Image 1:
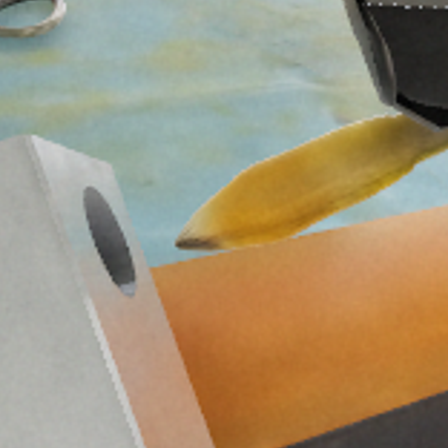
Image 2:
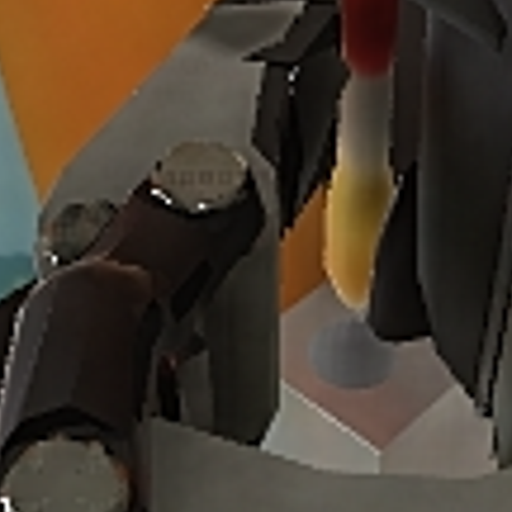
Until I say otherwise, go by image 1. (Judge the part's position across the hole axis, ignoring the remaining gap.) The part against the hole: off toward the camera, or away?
away
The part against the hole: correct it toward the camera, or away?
toward the camera
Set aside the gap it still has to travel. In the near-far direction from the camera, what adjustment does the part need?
Move it nearer the camera.
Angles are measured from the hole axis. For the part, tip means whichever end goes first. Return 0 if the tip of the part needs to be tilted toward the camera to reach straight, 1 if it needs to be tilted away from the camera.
0
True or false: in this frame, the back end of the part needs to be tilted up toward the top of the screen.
False
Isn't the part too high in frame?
No
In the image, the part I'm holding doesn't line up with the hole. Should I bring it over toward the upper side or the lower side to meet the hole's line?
upper
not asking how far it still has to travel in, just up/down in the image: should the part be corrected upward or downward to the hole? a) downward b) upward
b
